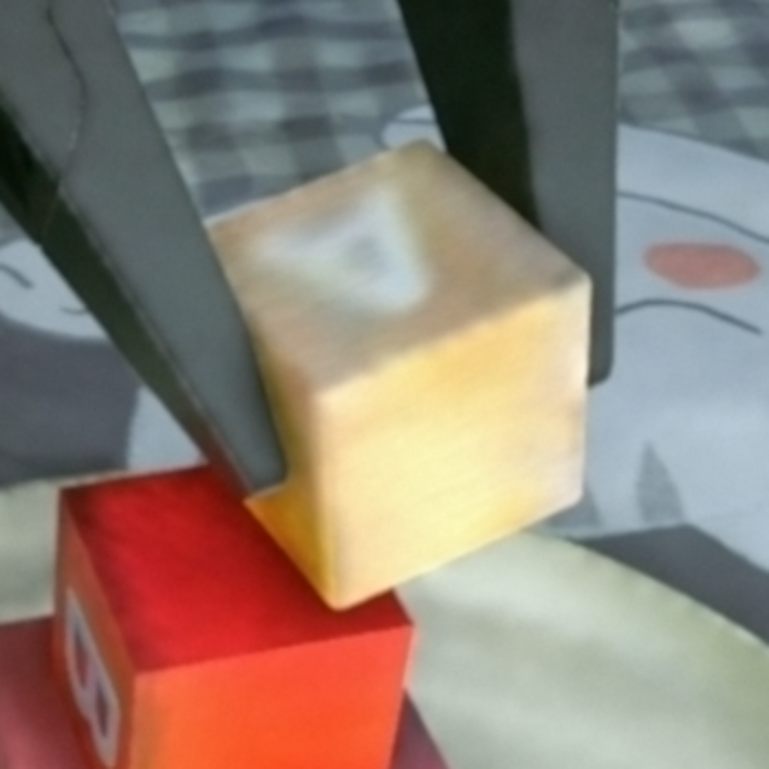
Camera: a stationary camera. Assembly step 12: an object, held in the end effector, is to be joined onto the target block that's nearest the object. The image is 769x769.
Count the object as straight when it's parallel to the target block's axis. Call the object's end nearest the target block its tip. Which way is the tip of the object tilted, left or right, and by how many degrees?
Right, 9 degrees

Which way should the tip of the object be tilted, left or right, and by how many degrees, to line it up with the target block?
Left, 9 degrees

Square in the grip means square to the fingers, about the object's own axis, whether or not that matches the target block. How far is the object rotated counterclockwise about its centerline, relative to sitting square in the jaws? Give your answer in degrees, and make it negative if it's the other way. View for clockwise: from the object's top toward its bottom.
8

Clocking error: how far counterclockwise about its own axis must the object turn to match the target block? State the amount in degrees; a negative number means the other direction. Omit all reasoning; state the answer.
-9

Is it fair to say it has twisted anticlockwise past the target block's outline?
Yes

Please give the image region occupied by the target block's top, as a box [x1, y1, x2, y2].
[55, 444, 418, 676]

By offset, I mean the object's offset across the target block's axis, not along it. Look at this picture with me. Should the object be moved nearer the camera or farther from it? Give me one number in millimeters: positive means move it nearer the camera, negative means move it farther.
+6.7 mm

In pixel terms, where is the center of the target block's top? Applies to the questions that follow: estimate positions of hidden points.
(230, 553)

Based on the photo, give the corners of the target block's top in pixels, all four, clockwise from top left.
(55, 487), (315, 444), (418, 624), (135, 676)

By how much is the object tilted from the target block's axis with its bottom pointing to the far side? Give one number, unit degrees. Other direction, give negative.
4

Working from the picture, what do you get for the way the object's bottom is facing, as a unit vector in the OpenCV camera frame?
[0.17, 0.69, 0.70]

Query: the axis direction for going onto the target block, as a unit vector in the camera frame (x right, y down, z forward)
[0.00, 0.73, 0.68]

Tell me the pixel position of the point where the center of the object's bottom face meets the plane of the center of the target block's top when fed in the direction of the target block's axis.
(378, 529)

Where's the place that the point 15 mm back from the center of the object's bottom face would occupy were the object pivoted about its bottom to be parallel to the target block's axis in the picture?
(404, 361)

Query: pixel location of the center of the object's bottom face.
(386, 477)

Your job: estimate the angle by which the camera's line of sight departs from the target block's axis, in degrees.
48°

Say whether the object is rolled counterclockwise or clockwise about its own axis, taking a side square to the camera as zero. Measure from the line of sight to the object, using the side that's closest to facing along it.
Counterclockwise

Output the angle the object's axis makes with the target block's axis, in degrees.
10°
